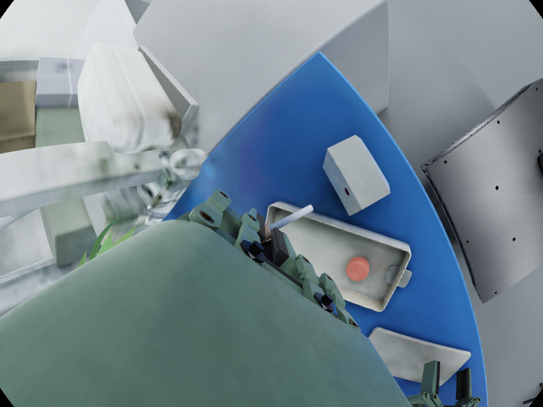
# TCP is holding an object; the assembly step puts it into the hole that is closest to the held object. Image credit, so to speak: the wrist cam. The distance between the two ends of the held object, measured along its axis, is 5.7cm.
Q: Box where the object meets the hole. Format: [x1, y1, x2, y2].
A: [260, 150, 360, 250]
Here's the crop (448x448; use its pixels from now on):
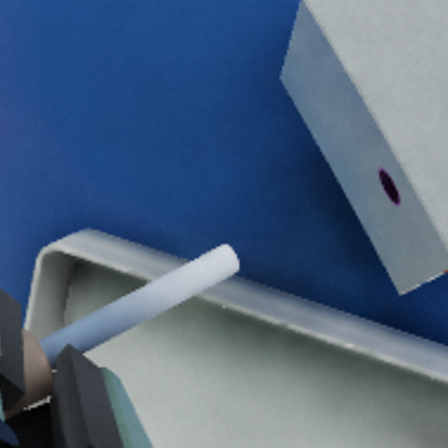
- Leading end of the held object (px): (233,256)
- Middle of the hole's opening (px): (389,187)
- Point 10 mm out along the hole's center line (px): (346,209)
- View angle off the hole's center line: 75 deg
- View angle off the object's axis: 71 deg
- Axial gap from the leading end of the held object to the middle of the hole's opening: 34.7 mm
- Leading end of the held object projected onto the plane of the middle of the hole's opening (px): (389,174)
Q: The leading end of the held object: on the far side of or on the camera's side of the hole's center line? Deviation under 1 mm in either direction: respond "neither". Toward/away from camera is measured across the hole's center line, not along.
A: Camera's side
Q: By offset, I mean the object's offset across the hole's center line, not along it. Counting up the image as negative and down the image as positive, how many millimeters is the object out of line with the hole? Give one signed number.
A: -2.2 mm
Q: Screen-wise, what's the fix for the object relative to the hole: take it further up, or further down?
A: Take it further down on the screen.
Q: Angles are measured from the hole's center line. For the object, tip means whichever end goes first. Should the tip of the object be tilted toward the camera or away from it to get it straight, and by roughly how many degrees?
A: Toward the camera, 13°
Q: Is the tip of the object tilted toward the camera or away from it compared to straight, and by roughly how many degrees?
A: Away from the camera, 13°
